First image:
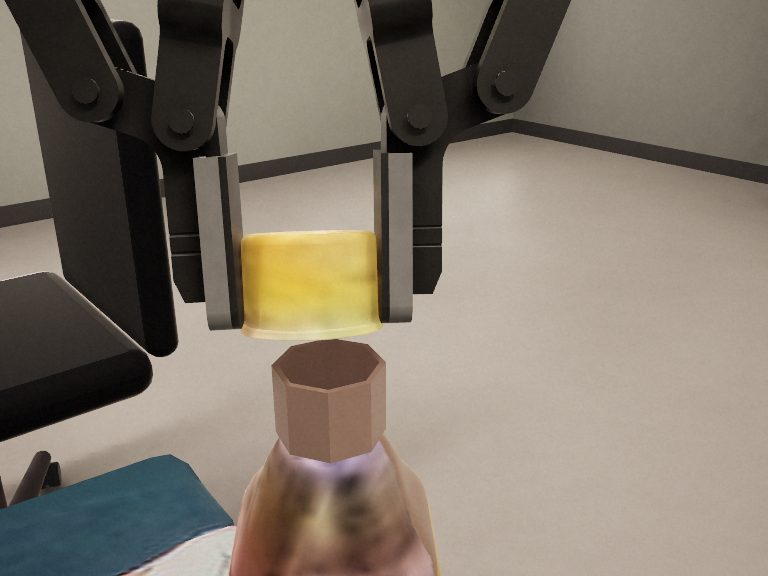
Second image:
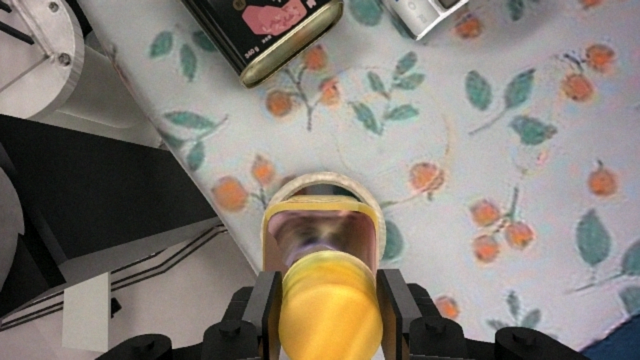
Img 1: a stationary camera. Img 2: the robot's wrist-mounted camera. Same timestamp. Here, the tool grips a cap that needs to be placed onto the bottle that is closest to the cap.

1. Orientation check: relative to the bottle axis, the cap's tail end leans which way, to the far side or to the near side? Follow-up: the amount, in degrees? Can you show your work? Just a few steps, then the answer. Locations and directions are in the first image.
If it were straight, the cap would be seen about 64° from end-on
It's seen about 81° from end-on
Its tail end leans 81 - 64 = 17° to the far side, so its leading end points to the near side
Answer: 17° to the far side
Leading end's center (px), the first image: (312, 329)
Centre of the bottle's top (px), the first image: (329, 363)
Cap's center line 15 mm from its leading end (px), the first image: (309, 264)
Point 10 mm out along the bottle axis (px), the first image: (327, 325)
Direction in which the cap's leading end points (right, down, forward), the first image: [0.03, 0.99, 0.10]
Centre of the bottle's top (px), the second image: (319, 288)
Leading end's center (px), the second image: (329, 294)
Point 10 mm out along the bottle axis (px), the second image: (318, 295)
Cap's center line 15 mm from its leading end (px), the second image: (330, 320)
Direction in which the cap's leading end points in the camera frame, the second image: [0.00, -0.28, 0.96]
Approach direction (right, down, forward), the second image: [0.01, 0.01, 1.00]
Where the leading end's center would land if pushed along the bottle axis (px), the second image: (329, 288)
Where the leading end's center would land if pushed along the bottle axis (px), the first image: (314, 364)
